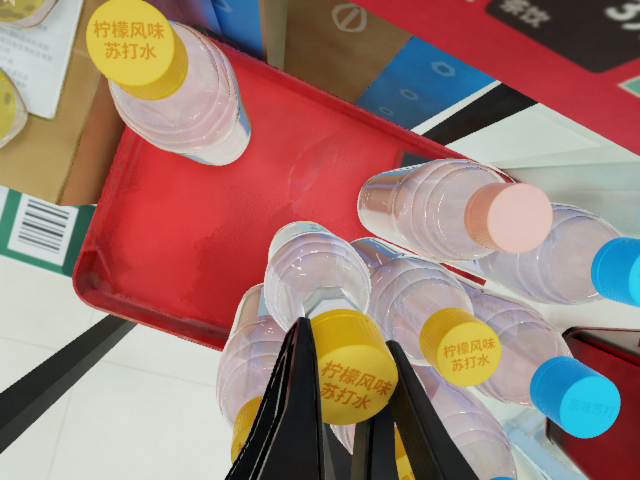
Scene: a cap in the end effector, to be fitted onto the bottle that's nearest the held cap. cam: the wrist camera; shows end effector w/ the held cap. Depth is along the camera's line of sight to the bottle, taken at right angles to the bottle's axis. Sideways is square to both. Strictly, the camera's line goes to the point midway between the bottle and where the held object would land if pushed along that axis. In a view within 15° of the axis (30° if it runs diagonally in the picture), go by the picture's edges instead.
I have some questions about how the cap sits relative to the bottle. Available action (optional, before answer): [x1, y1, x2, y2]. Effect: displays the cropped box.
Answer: [270, 250, 440, 420]
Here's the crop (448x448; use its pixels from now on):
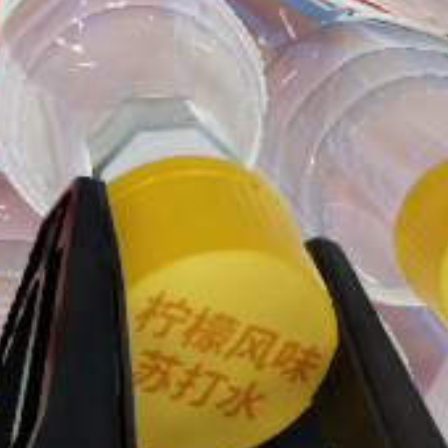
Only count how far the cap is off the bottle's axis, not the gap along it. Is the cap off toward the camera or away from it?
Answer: toward
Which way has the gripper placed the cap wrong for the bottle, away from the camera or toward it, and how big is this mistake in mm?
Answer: Toward the camera, 2.8 mm.
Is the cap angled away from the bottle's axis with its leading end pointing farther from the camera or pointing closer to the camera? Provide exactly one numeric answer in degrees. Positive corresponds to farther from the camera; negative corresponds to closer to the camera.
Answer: -14
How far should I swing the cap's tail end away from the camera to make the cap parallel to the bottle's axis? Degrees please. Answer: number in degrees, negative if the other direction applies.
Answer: -14
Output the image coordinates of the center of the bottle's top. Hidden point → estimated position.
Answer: (169, 196)
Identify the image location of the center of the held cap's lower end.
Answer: (176, 260)
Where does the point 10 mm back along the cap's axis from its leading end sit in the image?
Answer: (195, 311)
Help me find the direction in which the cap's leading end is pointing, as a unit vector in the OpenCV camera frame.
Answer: [-0.18, -0.35, 0.92]
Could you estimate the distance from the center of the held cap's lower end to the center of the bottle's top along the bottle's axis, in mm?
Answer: 28.0
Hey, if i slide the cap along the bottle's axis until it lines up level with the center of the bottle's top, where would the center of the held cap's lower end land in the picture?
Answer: (147, 187)
